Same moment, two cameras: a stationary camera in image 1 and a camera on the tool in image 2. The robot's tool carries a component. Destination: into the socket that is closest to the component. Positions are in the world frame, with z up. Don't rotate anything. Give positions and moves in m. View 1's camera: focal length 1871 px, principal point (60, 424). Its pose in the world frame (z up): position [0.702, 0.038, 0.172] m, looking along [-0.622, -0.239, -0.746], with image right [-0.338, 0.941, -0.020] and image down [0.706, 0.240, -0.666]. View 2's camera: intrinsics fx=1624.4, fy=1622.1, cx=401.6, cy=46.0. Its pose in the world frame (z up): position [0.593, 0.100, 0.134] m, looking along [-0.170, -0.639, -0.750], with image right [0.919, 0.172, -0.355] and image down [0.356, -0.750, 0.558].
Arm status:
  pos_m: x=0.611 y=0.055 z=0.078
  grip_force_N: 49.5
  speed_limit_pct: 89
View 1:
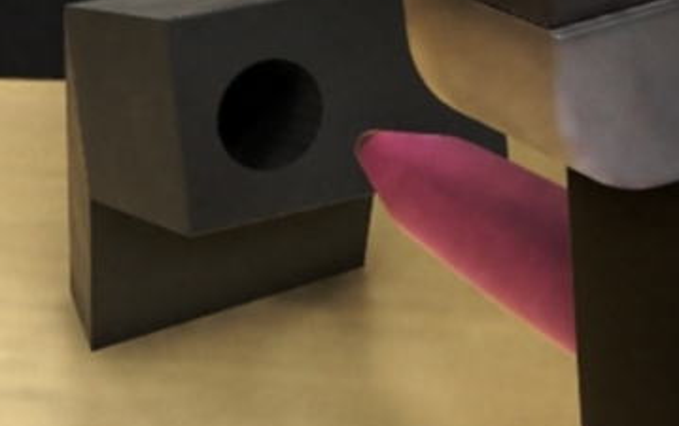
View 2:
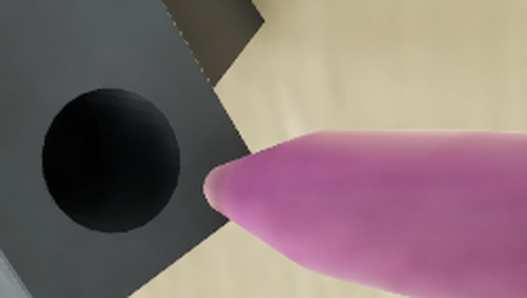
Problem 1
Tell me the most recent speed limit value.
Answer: 89%
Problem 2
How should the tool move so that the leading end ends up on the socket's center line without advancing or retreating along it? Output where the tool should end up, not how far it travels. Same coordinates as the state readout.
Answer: x=0.611 y=0.055 z=0.078
